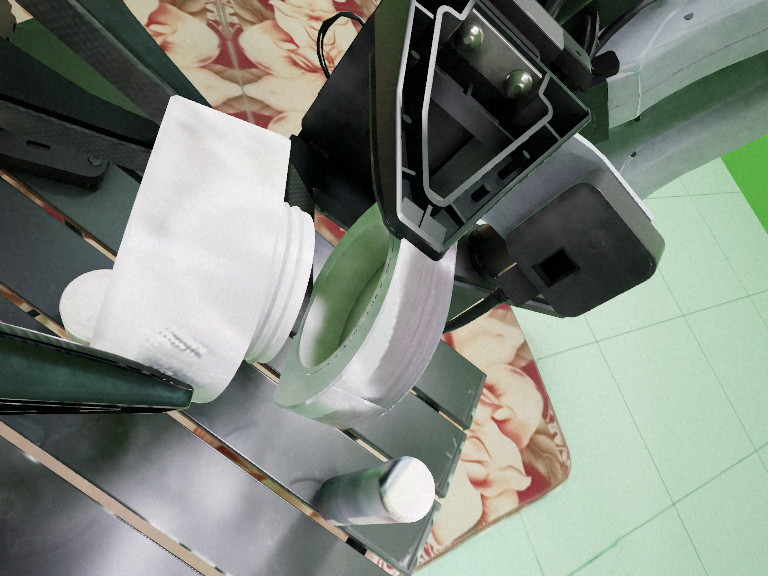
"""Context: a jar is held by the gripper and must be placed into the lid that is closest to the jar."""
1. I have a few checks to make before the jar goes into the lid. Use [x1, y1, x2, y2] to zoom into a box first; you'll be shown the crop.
[60, 120, 470, 530]
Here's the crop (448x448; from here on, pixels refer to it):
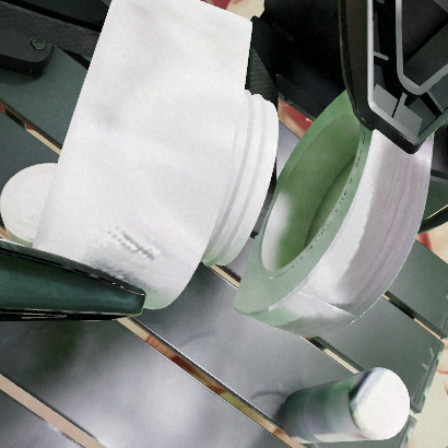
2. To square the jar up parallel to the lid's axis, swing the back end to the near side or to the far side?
far side
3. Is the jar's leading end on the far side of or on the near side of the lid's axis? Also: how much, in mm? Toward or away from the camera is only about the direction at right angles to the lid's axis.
far side, 2 mm
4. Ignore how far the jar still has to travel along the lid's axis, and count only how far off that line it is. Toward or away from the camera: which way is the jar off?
Away from the camera
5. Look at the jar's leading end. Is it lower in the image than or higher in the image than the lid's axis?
lower
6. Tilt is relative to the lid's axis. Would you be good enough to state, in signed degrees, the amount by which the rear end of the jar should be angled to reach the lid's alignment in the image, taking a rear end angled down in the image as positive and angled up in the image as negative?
-11.3°
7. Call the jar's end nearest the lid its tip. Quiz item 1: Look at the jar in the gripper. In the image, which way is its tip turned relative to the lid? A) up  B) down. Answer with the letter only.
A
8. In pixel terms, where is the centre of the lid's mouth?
(306, 189)
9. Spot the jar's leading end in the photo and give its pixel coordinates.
(242, 181)
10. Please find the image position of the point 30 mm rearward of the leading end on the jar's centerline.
(89, 138)
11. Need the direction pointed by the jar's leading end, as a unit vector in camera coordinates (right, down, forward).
[0.85, 0.27, 0.45]
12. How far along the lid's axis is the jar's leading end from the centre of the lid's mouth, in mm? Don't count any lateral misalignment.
13 mm
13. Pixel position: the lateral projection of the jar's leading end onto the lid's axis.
(256, 161)
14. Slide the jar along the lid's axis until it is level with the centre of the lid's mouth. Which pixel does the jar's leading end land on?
(292, 208)
